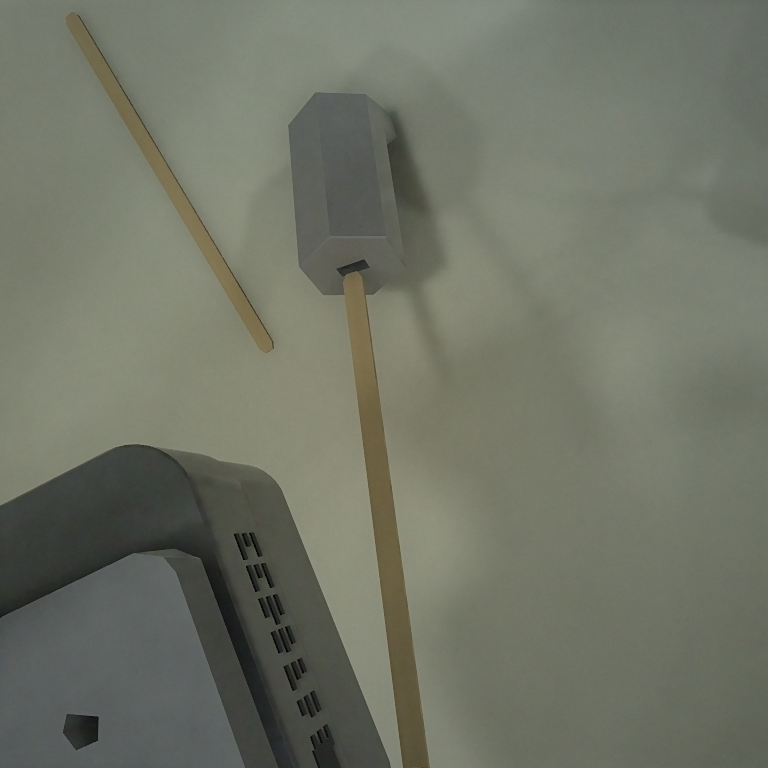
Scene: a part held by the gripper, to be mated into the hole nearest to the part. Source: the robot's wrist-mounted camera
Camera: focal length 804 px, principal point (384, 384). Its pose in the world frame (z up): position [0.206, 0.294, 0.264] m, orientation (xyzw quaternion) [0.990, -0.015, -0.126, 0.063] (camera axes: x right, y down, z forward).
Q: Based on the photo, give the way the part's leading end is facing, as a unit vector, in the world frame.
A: [-0.21, 0.85, -0.48]
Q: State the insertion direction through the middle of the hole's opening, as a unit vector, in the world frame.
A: [-0.22, 0.81, -0.54]
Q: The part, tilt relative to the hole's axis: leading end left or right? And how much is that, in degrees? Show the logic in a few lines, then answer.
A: Leading end at (352, 273)
50 mm back along its center line: (374, 445)
If it were straight, that would be at (371, 439)
The difference has a component of 2.5 px right
At about 4.09 px/mm, that's 2.5 / 4.09 = 0.6 mm
Its tail end leans asin(0.6 / 50) = 1° that way, so its leading end points left
Answer: 1° left
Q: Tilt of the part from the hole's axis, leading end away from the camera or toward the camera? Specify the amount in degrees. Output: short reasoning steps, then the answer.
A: If it were straight, the part would be seen about 53° from end-on
It's seen about 58° from end-on
Its tail end leans 58 - 53 = 5° away from the camera, so its leading end points toward the camera
Answer: 5° toward
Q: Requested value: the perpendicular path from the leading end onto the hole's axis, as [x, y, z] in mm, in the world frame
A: [0.5, 0.3, 0.2]
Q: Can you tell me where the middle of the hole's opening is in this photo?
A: (353, 268)
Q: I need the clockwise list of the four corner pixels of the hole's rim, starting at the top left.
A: (336, 268), (364, 259), (370, 267), (342, 276)
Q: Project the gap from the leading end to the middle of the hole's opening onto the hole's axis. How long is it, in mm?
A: 1.6 mm
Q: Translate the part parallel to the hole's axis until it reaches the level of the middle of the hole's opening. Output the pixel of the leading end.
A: (351, 269)
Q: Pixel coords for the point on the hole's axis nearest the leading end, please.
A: (353, 272)
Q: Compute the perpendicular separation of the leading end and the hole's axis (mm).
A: 0.6
